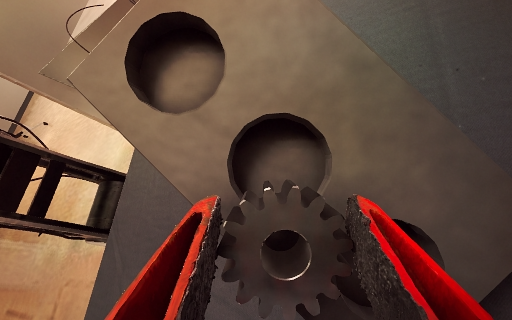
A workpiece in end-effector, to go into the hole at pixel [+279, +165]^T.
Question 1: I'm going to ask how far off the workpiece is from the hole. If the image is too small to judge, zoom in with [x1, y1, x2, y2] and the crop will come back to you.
[150, 30, 440, 320]
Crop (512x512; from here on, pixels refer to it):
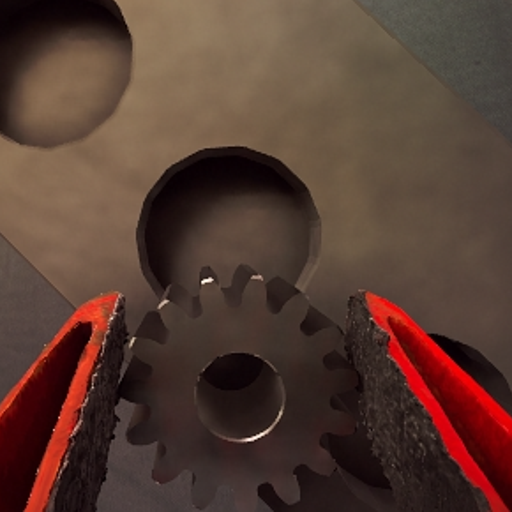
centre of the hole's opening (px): (228, 238)
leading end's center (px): (230, 356)
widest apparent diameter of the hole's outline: 185 px
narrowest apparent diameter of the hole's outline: 183 px
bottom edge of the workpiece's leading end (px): (229, 450)
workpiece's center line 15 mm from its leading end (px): (235, 377)
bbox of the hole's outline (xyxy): [136, 146, 321, 331]
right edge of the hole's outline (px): (322, 238)
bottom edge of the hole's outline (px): (228, 331)
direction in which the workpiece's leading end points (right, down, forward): [0.02, -0.01, 1.00]
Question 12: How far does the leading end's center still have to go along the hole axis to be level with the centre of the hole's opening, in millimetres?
Unclear from nearly end-on: probably 4 to 18 mm. A look from the side would help.
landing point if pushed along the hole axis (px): (228, 343)
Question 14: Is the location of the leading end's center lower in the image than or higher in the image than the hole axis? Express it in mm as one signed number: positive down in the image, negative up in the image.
26.5
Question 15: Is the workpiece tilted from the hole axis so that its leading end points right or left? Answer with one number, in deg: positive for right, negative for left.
-2
